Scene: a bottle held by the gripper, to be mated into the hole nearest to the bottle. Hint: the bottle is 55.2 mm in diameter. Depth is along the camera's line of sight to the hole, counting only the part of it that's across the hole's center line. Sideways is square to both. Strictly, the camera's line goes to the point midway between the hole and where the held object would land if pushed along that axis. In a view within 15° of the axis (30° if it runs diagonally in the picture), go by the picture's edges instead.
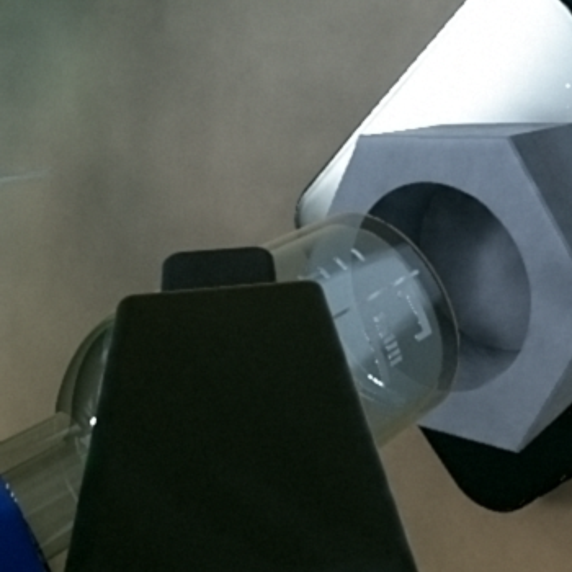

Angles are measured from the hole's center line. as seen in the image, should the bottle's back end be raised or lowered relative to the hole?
it should be raised.

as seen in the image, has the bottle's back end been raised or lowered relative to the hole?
it's been lowered.

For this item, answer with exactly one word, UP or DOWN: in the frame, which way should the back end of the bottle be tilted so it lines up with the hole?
UP

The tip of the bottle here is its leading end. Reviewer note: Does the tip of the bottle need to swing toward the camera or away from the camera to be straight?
The tip needs to swing 13.2° away from the camera.

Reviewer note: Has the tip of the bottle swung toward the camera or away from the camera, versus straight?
The tip has swung 13.2° toward the camera.

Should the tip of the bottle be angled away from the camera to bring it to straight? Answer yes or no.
yes

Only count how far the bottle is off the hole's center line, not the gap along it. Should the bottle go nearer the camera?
Yes
